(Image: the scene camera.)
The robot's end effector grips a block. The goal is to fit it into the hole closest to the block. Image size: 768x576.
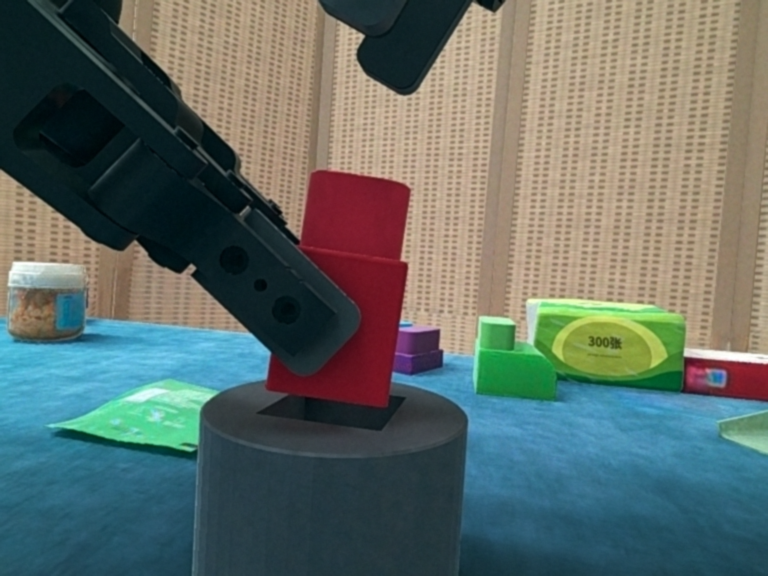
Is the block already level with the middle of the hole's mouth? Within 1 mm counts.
No
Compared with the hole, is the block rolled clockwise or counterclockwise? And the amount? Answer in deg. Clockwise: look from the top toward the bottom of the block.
14 degrees counterclockwise
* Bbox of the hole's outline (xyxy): [254, 384, 406, 431]
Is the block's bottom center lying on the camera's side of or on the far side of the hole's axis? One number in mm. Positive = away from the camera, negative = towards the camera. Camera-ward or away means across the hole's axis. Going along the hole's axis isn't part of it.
-2.8
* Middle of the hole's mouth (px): [337, 404]
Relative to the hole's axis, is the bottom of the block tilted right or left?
Left
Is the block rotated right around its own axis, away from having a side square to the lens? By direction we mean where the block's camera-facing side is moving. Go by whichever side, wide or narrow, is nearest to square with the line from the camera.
No
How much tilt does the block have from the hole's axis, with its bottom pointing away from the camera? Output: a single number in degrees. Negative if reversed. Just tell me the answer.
-1
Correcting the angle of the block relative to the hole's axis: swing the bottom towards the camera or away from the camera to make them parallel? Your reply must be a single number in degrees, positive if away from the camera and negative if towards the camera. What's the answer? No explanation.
1
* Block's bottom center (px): [331, 385]
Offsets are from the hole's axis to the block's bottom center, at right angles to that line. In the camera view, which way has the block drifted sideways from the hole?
To the left
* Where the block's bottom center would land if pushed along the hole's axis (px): [330, 407]
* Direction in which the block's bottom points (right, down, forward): [-0.15, 0.99, 0.01]
